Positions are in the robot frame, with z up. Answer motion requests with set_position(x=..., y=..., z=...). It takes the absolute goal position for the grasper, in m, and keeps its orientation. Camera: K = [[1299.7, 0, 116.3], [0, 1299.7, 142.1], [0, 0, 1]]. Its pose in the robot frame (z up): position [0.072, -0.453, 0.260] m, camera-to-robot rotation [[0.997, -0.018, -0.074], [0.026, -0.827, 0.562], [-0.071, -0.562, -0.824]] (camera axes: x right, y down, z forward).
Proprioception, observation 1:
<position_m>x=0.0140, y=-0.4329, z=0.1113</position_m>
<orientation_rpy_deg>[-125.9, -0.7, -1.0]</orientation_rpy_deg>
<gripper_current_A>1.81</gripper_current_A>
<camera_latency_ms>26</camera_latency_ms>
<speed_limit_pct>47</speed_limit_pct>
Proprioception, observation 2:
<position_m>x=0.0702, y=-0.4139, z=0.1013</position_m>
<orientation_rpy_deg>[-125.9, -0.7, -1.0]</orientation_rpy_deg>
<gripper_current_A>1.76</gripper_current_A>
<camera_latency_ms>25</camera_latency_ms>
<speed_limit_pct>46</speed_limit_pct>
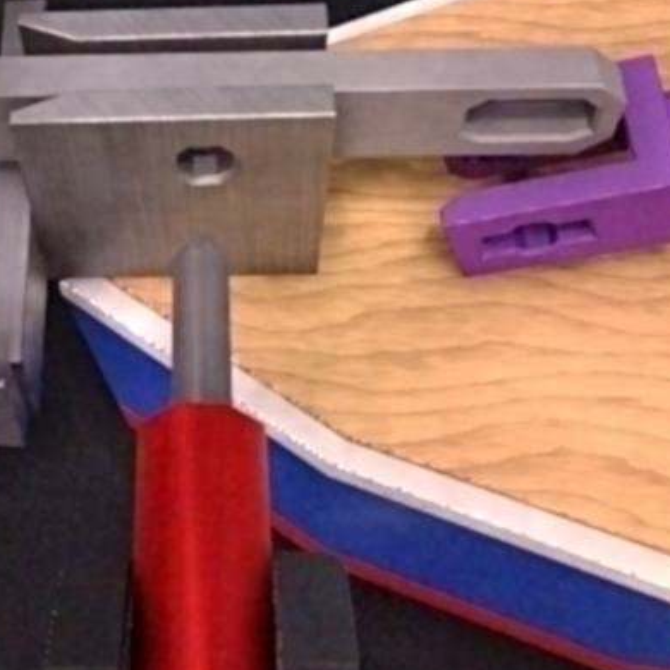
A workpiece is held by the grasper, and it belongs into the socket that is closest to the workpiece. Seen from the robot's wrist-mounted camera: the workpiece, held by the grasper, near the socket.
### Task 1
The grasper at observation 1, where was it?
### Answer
x=0.0140, y=-0.4329, z=0.1113
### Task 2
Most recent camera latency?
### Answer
25 ms
